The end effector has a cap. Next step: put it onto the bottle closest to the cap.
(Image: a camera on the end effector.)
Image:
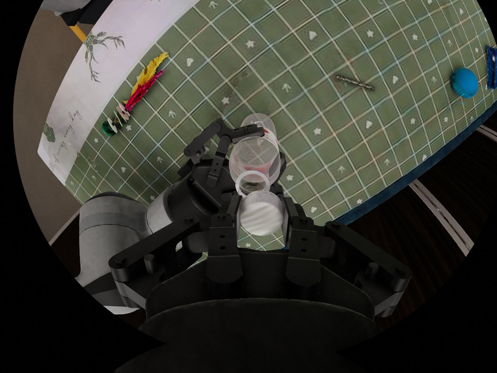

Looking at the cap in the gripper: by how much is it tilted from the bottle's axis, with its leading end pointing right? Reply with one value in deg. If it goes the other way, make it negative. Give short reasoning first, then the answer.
Leading end at x=261, y=207
10 mm back along its center line: x=261, y=215
If it were straight, that would be at x=261, y=215
The difference has a component of 0.1 px left
At about 1.36 px/mm, that's 0.1 / 1.36 = 0.1 mm
Its back end leans asin(0.1 / 10) = 1° that way, so its leading end points right
So: 1

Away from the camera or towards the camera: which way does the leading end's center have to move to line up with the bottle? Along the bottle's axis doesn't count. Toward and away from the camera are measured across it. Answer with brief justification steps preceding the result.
Leading end at x=261, y=207, bottle at x=252, y=186
Gap along the axis ≈ 42.5 mm
Pushed straight on, it lands at x=262, y=180
Its miss has a component of 5.8 px towards the camera
Scale that way ≈ 0.92 px/mm
Offset = 5.8 / 0.92 = 6.3 mm
So: away
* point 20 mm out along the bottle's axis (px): x=251, y=197
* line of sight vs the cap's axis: 35°
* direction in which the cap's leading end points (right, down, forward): [0.07, -0.49, 0.87]
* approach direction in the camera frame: [0.06, -0.51, 0.86]
